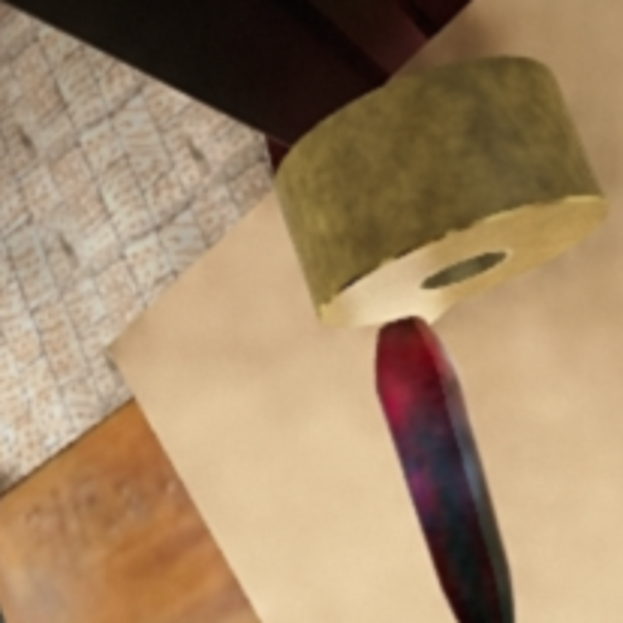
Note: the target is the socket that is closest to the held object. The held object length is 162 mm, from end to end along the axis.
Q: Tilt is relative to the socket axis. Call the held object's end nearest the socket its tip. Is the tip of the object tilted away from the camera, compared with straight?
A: Yes
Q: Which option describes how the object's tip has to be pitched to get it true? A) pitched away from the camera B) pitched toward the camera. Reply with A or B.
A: B
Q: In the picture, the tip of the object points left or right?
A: right
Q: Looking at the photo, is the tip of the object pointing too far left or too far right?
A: It's pointing too far right.
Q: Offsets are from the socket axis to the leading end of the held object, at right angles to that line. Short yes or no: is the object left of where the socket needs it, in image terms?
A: Yes
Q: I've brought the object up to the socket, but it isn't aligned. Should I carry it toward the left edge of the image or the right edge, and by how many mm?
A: The right edge, 16.2 mm
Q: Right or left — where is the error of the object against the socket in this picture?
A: Left
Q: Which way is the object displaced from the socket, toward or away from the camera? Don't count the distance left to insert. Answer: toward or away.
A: toward
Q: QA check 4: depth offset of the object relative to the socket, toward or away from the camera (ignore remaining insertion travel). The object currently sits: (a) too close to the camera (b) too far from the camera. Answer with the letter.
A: a
